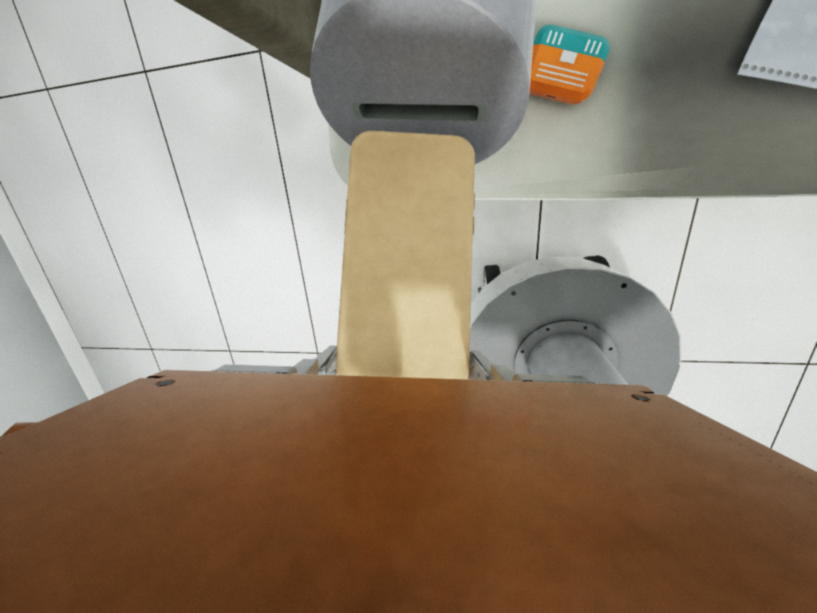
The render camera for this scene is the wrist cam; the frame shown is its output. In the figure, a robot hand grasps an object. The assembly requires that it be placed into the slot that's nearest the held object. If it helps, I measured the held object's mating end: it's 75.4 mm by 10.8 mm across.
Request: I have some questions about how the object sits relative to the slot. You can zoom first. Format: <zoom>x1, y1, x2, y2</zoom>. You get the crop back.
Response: <zoom>110, 20, 590, 500</zoom>
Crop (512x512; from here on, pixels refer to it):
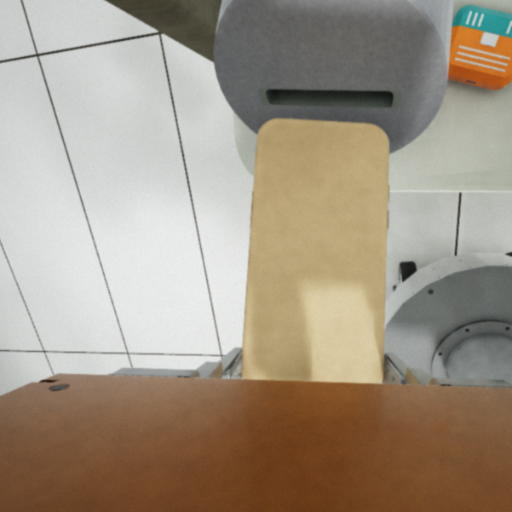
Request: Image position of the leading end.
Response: (324, 124)
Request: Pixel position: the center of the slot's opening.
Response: (328, 98)
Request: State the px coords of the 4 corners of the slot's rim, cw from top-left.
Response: (264, 89), (394, 91), (392, 107), (269, 104)
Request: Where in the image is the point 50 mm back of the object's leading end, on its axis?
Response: (320, 208)
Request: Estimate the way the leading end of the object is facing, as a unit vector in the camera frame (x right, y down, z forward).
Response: [0.05, -0.99, 0.10]
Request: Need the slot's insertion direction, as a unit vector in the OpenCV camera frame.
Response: [0.12, -0.98, 0.14]
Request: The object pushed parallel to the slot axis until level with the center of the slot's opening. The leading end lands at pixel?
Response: (328, 92)
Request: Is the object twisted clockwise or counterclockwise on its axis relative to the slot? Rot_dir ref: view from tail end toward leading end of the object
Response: Clockwise
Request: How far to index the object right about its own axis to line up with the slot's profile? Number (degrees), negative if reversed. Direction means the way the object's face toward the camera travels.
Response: -8
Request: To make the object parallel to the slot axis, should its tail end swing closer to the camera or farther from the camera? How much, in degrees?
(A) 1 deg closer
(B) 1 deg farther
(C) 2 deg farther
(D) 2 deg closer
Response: D
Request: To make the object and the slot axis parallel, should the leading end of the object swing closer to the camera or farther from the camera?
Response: Farther
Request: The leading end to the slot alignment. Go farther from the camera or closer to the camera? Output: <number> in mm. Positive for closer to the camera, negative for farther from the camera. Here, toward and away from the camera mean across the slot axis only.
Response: -4
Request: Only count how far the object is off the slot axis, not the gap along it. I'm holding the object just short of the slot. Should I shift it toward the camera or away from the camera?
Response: I should shift it away from the camera.
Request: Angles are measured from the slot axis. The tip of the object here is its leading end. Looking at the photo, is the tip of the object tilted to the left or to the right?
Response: To the left.
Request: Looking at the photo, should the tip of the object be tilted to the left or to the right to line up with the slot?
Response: To the right.
